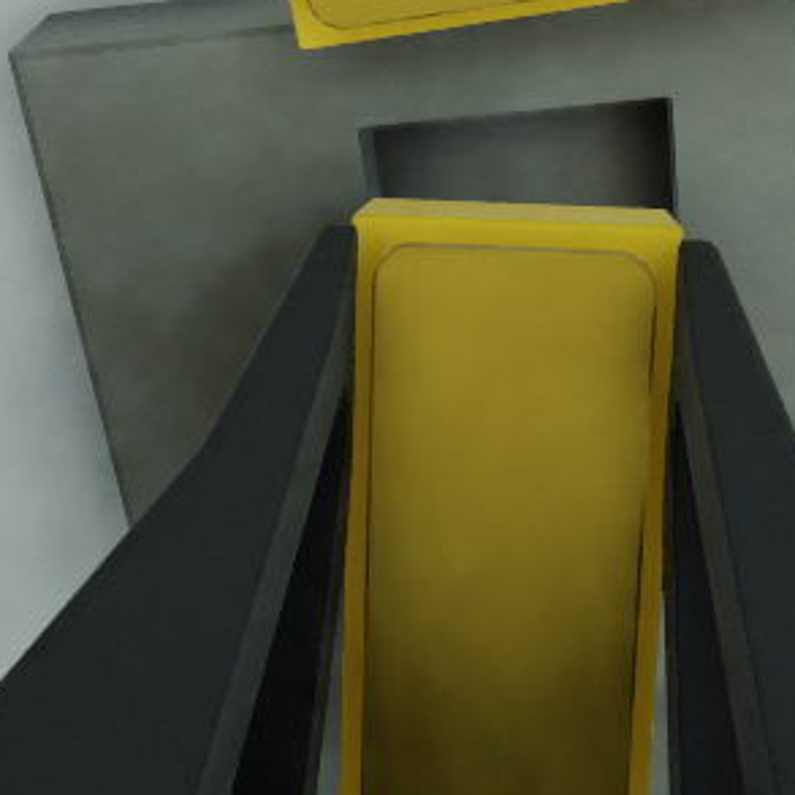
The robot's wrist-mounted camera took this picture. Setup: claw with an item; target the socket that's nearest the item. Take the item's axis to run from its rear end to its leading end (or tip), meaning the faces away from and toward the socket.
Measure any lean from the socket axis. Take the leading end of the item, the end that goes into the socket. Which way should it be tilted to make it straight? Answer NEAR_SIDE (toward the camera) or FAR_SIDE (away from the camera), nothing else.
NEAR_SIDE
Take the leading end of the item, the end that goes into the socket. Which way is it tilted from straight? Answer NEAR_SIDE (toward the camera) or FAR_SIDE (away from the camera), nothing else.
FAR_SIDE
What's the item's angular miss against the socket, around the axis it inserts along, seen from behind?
8 degrees clockwise
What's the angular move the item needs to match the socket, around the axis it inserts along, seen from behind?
8 degrees counterclockwise
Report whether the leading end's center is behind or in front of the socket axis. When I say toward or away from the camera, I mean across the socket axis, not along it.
behind
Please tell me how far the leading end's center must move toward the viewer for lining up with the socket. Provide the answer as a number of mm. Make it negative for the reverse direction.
+1.1
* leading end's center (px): [507, 490]
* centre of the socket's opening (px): [541, 374]
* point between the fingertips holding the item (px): [516, 267]
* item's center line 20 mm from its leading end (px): [504, 543]
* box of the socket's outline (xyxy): [356, 96, 701, 608]
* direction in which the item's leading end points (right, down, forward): [0.03, -0.19, 0.98]
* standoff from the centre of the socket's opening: 25.9 mm
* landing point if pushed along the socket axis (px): [510, 381]
